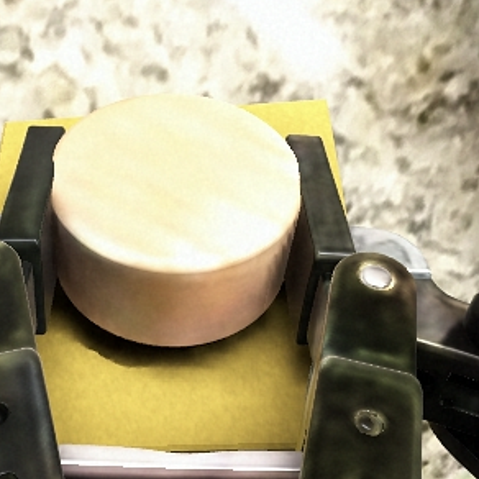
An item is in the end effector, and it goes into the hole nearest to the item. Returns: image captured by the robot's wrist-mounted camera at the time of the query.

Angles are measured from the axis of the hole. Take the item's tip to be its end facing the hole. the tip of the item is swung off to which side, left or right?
left
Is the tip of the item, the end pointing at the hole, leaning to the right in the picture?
No
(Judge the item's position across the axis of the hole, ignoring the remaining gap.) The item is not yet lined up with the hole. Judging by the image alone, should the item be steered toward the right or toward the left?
Toward the right
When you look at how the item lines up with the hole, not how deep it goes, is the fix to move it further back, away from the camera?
Yes
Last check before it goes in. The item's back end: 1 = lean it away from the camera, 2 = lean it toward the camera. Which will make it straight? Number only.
2
